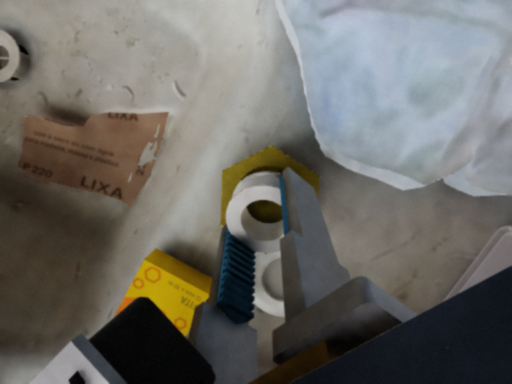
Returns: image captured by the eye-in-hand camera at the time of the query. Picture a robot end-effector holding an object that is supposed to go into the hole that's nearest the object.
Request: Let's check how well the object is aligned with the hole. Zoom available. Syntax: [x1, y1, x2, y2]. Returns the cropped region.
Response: [210, 130, 350, 270]
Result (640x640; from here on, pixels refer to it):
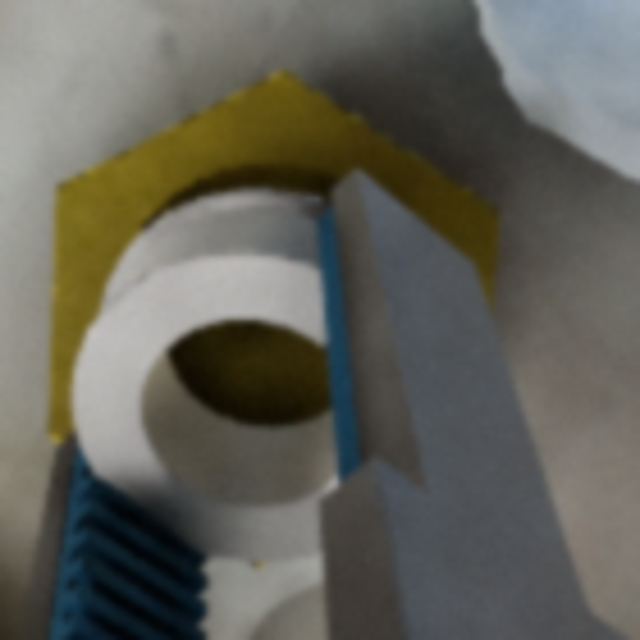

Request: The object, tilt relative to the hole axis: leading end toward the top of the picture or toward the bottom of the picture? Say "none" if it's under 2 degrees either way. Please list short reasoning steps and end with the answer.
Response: Leading end at [264, 341]
10 mm back along its center line: [255, 388]
If it were straight, that would be at [264, 358]
The difference has a component of 31.5 px toward the bottom of the picture
At about 9.5 px/mm, that's 31.5 / 9.5 = 3.3 mm
Its back end leans asin(3.3 / 10) = 19° that way, so its leading end points toward the top of the picture
Answer: Up

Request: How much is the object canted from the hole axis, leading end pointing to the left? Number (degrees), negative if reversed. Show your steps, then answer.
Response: Leading end at [264, 341]
10 mm back along its center line: [255, 388]
If it were straight, that would be at [264, 358]
The difference has a component of 9.0 px to the left
At about 9.68 px/mm, that's 9.0 / 9.68 = 0.9 mm
Its back end leans asin(0.9 / 10) = 5° that way, so its leading end points to the right
Answer: -5

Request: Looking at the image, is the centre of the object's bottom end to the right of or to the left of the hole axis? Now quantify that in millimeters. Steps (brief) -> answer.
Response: Leading end at [264, 341], hole at [270, 325]
Gap along the axis ≈ 9.7 mm
Pushed straight in, it lands at [264, 326]
Its miss has a component of 5.4 px to the left
Scale that way ≈ 8.61 px/mm
Offset = 5.4 / 8.61 = 0.6 mm
Answer: 0.6 mm left

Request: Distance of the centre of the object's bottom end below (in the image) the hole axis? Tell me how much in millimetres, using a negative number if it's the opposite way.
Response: 0.2

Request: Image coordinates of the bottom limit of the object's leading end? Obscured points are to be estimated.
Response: [269, 479]

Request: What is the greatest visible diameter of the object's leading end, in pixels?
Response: 334

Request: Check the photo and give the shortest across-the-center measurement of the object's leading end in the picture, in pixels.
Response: 288

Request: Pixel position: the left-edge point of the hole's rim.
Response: [109, 324]

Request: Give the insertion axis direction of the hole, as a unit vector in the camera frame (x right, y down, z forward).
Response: [0.04, -0.14, 0.99]

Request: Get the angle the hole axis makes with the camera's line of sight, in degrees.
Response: 9

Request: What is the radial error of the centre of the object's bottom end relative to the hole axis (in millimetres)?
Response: 0.7
